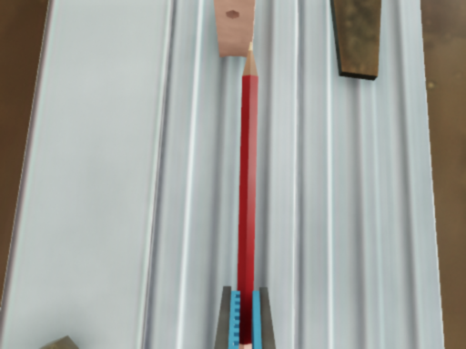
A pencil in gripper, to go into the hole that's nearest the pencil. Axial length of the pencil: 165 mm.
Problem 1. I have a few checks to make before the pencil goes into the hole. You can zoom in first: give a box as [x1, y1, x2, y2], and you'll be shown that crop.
[180, 0, 300, 120]
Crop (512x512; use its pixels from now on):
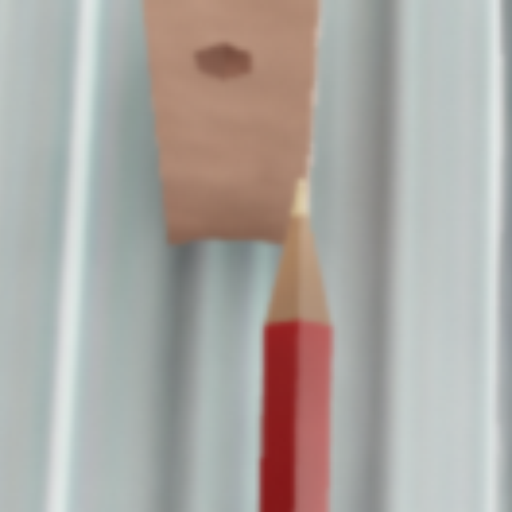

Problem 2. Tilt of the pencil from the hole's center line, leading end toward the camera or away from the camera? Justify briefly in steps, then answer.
Leading end at (301, 179)
30 mm back along its center line: (294, 464)
If it were straight, that would be at (290, 450)
The difference has a component of 16.6 px away from the camera
At about 3.54 px/mm, that's 16.6 / 3.54 = 4.7 mm
Its tail end leans asin(4.7 / 30) = 9° that way, so its leading end points toward the camera
Answer: toward

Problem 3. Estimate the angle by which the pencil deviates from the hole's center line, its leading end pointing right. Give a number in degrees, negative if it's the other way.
-1
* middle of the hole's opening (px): (223, 61)
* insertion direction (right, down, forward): [0.05, -0.98, 0.19]
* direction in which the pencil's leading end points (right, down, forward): [0.02, -1.00, 0.03]
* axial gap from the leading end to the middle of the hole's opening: 13.6 mm
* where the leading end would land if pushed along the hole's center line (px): (305, 62)
